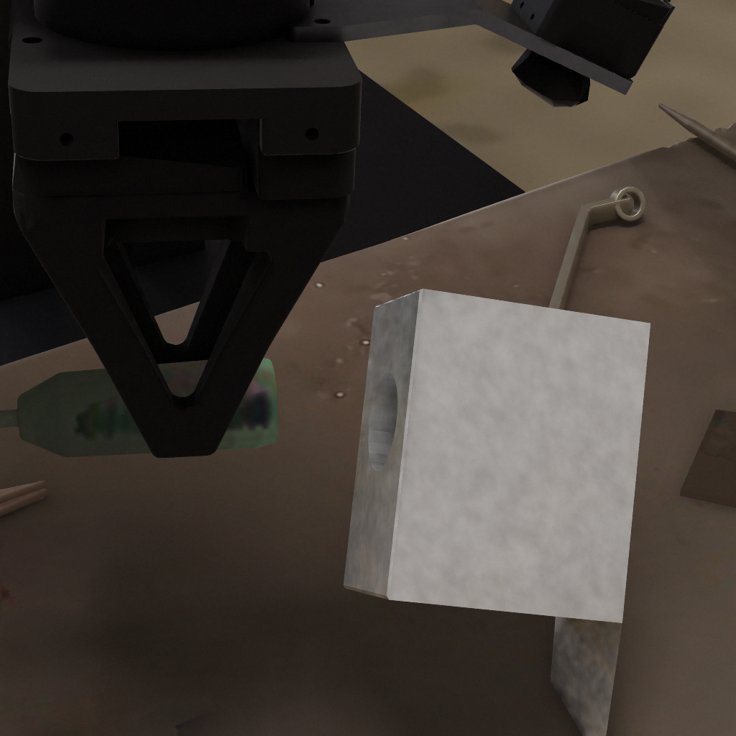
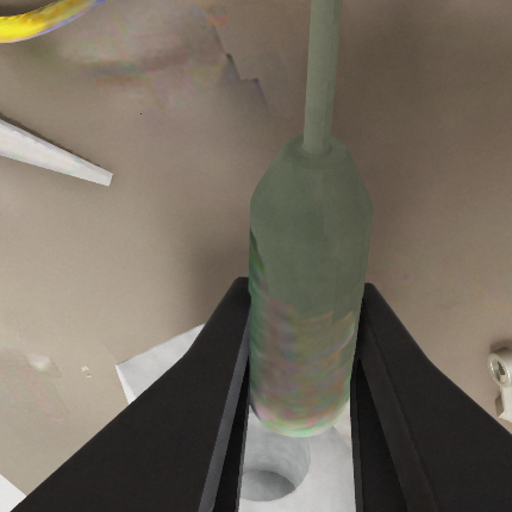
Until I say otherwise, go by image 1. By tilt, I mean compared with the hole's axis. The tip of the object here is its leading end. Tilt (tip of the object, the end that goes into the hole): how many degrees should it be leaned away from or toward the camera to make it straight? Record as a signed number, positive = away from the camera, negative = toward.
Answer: 6°

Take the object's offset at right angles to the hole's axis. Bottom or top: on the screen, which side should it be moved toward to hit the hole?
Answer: bottom

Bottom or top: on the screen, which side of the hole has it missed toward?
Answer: top

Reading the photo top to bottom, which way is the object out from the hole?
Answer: Toward the top

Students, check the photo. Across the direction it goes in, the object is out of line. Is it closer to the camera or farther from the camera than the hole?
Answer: Farther

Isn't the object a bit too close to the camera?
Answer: No

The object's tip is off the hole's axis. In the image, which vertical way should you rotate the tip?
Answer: Down

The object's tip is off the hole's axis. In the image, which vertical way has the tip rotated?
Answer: Up

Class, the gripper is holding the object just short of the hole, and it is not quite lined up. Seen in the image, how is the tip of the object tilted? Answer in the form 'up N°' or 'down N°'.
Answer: up 11°
